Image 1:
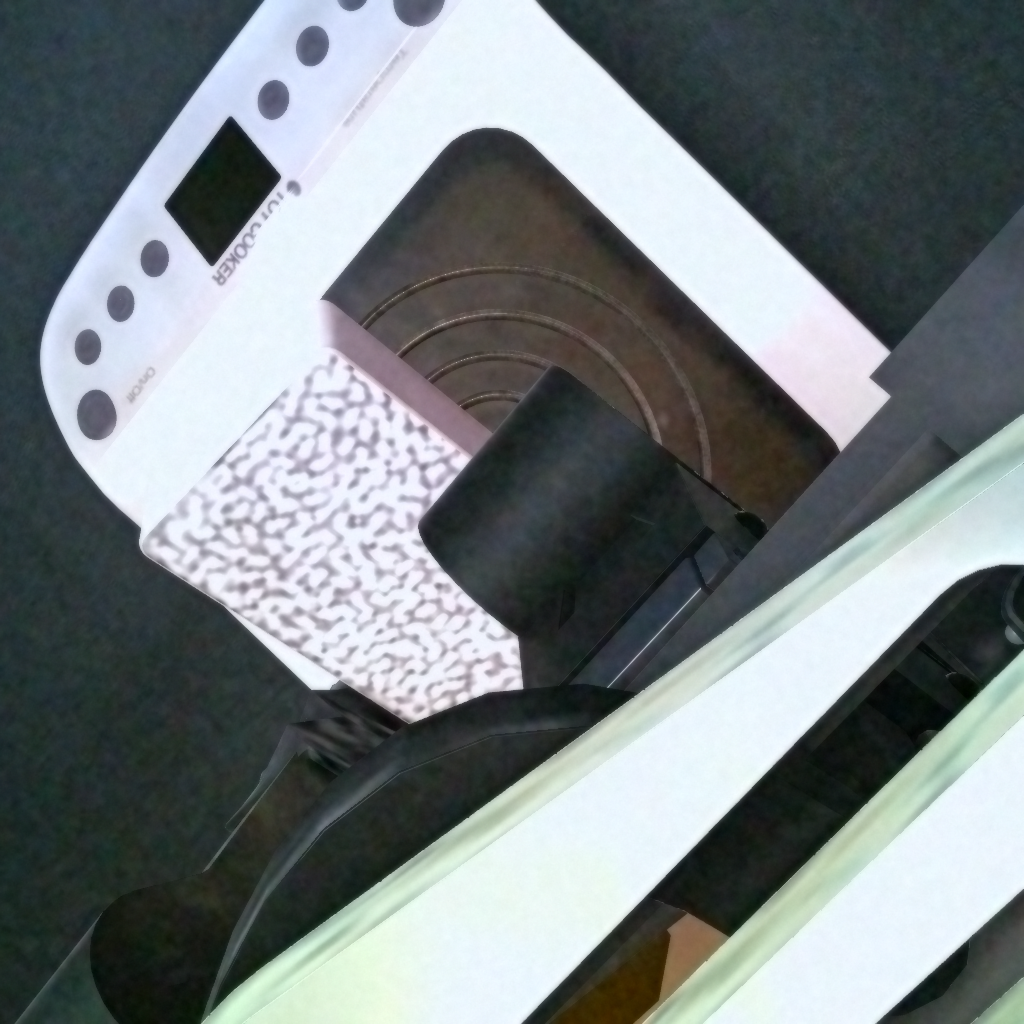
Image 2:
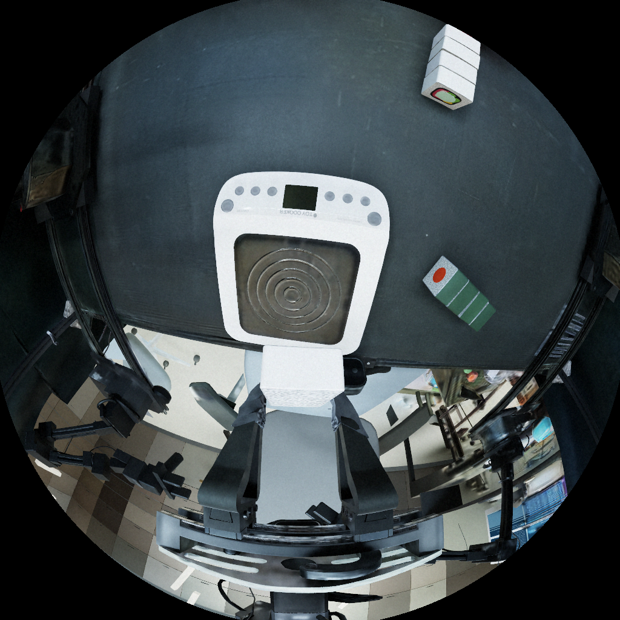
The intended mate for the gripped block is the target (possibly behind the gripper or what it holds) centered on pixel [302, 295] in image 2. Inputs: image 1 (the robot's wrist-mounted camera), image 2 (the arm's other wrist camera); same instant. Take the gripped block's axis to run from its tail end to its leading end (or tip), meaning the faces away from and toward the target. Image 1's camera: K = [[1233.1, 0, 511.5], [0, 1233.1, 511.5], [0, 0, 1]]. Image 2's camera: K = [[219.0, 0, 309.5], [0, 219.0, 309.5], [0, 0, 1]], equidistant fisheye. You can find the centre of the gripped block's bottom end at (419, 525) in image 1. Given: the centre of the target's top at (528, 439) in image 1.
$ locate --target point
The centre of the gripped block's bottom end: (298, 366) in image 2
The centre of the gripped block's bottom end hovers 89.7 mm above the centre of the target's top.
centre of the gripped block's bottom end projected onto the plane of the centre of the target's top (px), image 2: (310, 294)
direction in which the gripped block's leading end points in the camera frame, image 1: [-0.18, -0.46, 0.87]
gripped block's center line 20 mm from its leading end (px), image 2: (298, 399)
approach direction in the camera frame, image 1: [0.23, -0.28, 0.93]

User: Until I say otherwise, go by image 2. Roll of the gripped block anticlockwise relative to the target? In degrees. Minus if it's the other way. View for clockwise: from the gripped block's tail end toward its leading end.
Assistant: -2
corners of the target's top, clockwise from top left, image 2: (232, 215), (390, 232), (355, 357), (241, 342)
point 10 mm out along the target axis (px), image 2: (301, 301)

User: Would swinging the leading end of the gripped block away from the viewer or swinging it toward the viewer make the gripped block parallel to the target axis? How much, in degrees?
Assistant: away, 25 degrees

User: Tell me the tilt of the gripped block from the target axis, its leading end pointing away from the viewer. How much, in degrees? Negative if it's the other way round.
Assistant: -25
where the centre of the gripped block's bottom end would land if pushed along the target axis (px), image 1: (541, 408)

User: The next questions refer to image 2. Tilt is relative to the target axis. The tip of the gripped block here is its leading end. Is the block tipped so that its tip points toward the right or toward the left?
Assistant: Its tip points toward the left.

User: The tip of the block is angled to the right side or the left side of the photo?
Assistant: It is angled to the left side.

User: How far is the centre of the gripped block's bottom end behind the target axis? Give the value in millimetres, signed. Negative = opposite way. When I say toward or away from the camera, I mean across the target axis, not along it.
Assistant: -3.3

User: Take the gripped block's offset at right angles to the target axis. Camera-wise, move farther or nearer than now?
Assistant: Farther

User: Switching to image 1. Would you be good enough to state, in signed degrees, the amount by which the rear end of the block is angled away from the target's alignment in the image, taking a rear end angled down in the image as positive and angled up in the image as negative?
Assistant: +11°
